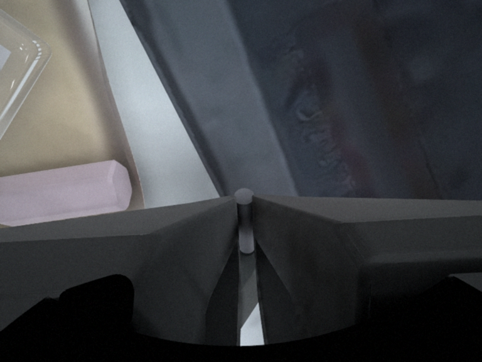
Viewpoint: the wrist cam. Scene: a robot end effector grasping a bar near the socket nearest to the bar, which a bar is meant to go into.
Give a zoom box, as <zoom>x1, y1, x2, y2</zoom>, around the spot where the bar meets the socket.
<zoom>190, 160, 300, 270</zoom>
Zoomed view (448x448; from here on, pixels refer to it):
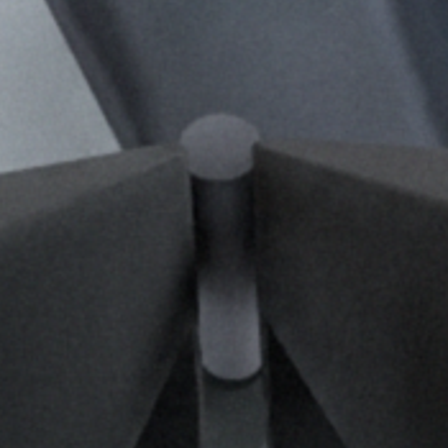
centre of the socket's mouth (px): [230, 357]
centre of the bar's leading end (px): [233, 349]
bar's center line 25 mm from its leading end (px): [220, 160]
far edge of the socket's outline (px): [226, 324]
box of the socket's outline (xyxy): [193, 324, 266, 391]
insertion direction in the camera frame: [0.06, 0.60, 0.80]
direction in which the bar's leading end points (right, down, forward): [0.05, 0.61, 0.79]
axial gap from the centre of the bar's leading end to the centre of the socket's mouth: 4.8 mm
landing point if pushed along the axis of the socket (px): [235, 377]
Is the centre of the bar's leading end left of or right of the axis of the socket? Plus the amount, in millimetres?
right, 0.3 mm
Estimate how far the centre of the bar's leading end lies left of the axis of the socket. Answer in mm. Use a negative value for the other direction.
-0.3
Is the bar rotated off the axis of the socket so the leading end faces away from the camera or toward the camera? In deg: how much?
toward, 1 deg
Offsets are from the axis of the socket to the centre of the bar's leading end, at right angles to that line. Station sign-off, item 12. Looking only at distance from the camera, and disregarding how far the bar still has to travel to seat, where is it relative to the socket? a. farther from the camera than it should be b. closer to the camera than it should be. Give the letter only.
b
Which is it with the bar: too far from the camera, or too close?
Too close to the camera, 1.7 mm.
